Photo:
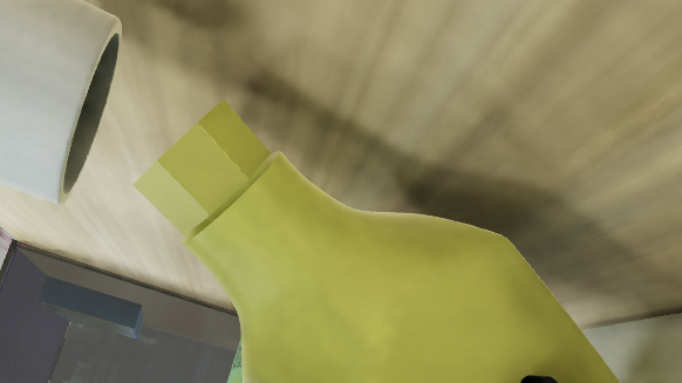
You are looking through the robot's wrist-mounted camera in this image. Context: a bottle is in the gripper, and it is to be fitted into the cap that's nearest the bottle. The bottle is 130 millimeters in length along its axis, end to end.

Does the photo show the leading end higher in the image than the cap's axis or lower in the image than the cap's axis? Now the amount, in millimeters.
higher, 2 mm
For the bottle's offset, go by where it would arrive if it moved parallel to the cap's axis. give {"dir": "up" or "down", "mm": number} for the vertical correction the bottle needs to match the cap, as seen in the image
{"dir": "down", "mm": 2}
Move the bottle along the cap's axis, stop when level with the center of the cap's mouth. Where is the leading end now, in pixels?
[104, 110]
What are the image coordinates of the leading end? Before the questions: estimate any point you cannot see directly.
[178, 141]
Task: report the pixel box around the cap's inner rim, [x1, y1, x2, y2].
[62, 32, 117, 193]
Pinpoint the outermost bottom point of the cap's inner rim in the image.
[66, 194]
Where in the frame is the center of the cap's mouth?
[90, 115]
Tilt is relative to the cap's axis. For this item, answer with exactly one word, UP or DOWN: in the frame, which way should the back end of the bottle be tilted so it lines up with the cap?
UP
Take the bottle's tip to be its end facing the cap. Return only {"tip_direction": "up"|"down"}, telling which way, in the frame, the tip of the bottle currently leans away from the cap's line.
{"tip_direction": "up"}
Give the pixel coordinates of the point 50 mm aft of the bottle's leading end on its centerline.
[365, 338]
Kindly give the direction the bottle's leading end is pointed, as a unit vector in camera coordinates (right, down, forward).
[-0.64, -0.67, -0.38]
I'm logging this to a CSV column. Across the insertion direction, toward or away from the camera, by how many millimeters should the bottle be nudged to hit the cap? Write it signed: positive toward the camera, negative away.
13
